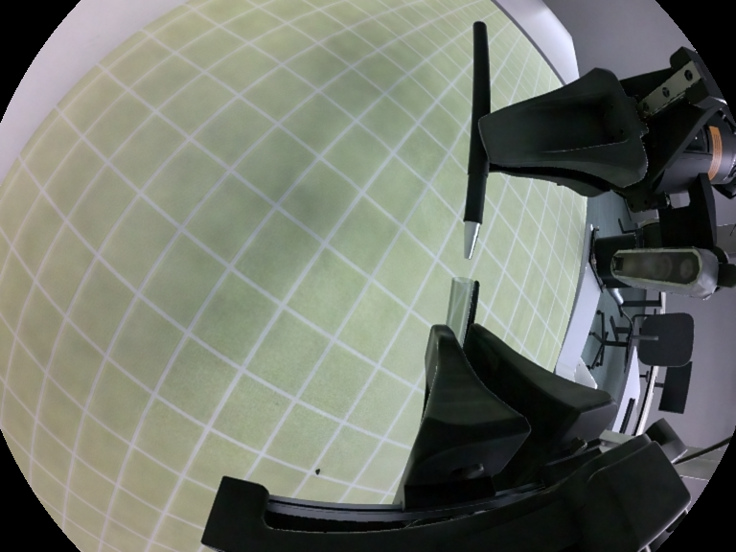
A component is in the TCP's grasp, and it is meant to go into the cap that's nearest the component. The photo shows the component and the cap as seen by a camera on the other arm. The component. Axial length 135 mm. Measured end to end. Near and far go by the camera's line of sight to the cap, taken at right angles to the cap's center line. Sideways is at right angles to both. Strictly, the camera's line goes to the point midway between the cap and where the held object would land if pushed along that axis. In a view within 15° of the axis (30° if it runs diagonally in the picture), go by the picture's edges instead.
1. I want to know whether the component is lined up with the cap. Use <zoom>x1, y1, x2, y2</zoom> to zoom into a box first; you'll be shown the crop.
<zoom>400, 190, 530, 320</zoom>
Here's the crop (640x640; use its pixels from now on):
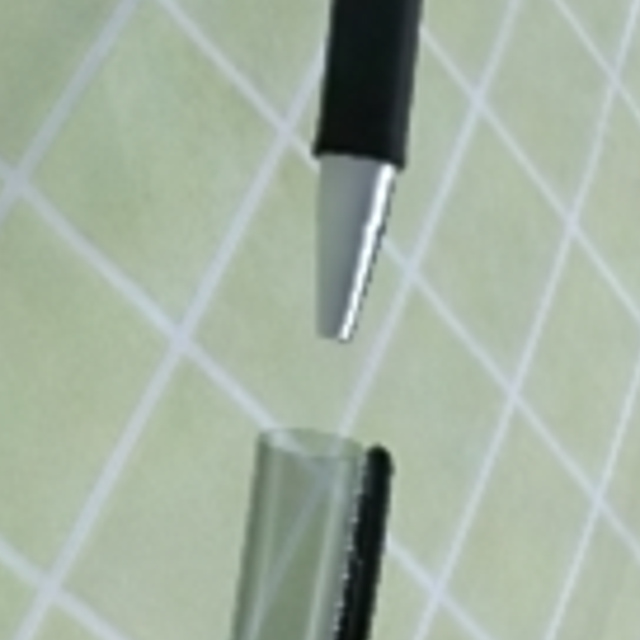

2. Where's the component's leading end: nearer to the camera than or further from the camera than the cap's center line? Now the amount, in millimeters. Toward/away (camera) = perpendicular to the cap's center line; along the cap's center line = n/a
1.5 mm further

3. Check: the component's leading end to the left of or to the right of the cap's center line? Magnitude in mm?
0.7 mm right

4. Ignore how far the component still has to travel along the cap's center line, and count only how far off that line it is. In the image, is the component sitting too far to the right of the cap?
Yes

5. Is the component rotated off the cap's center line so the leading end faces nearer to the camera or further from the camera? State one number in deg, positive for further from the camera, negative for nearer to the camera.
-10.6

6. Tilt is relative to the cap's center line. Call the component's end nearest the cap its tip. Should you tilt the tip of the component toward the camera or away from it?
away

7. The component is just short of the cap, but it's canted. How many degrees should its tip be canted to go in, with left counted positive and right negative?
-2.2°

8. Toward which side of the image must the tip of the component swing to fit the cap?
Right

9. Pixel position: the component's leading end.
(333, 339)

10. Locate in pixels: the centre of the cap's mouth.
(311, 442)

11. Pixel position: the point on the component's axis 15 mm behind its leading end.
(358, 168)

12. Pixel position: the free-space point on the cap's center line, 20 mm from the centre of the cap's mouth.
(338, 211)

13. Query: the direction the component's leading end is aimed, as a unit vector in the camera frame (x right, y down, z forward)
[-0.15, 0.98, 0.10]

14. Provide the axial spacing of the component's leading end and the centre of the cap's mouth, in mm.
8.9

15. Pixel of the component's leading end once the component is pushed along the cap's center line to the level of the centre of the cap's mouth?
(320, 440)
